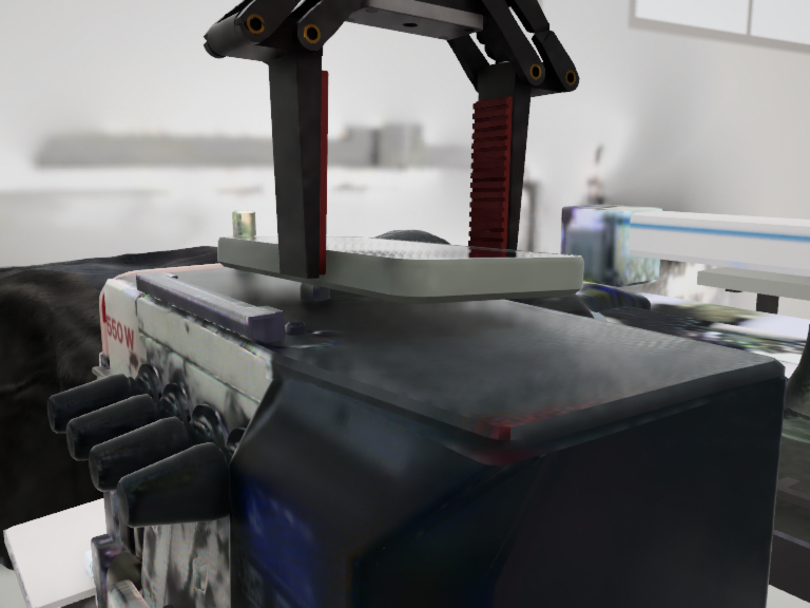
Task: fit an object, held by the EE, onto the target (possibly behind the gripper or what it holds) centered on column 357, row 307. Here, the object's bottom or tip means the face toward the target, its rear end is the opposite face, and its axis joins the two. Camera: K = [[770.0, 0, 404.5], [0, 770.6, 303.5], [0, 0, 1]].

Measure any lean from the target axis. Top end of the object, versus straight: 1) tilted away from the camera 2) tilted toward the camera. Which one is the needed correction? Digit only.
2
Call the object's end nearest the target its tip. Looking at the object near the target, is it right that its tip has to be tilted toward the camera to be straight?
No
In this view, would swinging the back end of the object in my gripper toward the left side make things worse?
No
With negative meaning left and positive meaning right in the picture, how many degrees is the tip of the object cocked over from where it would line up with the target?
-2°
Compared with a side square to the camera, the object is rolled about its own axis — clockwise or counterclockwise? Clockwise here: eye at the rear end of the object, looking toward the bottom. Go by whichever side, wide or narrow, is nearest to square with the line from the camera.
Counterclockwise
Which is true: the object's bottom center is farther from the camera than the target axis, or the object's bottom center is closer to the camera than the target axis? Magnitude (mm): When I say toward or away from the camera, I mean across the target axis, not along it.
Can't tell exactly from this view: somewhere between 5.0 mm farther and 15.0 mm farther. A closer look or another angle would help.
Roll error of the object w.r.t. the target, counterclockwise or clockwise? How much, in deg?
1° clockwise
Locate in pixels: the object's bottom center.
[376, 278]
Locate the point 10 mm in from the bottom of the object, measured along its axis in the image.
[376, 254]
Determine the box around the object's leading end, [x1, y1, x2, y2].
[214, 262, 589, 305]
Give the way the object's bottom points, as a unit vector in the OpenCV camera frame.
[-0.03, 0.99, 0.12]
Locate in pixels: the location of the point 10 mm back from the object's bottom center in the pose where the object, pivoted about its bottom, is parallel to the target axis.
[375, 254]
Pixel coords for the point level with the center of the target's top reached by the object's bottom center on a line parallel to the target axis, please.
[376, 302]
